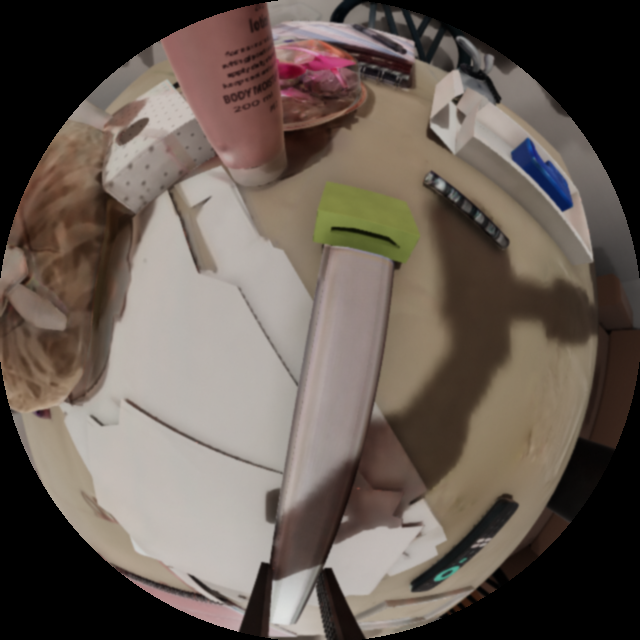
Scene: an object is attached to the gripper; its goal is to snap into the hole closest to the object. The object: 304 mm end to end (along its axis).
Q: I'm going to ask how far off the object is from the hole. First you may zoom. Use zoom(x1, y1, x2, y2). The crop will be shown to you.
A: zoom(210, 200, 590, 580)
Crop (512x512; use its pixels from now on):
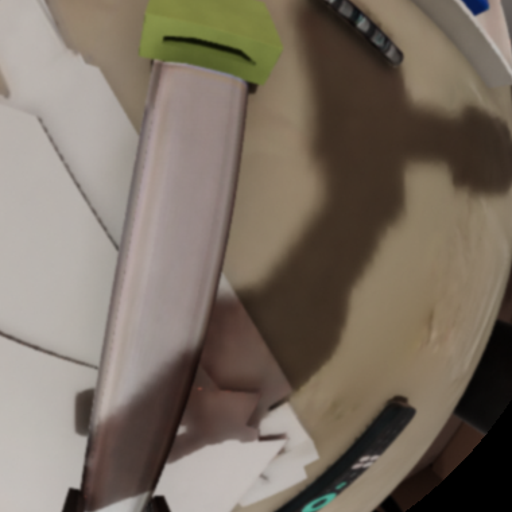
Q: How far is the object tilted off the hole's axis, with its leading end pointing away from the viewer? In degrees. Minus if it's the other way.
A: -27
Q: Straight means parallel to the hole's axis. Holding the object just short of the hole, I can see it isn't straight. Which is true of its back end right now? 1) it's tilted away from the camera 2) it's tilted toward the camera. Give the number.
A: 1
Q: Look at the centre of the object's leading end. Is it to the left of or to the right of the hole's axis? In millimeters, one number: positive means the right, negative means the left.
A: -3
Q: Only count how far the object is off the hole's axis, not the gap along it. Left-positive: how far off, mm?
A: 3 mm
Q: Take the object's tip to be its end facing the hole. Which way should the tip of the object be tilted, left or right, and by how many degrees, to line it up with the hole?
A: Left, 8 degrees
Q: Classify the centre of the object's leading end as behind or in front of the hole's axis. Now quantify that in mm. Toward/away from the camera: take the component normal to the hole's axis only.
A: 1 mm behind
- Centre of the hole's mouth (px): (211, 48)
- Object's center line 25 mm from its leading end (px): (192, 148)
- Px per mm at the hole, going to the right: 3.0
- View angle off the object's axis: 65°
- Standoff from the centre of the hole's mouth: 10 mm
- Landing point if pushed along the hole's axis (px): (203, 51)
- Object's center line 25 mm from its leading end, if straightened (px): (203, 130)
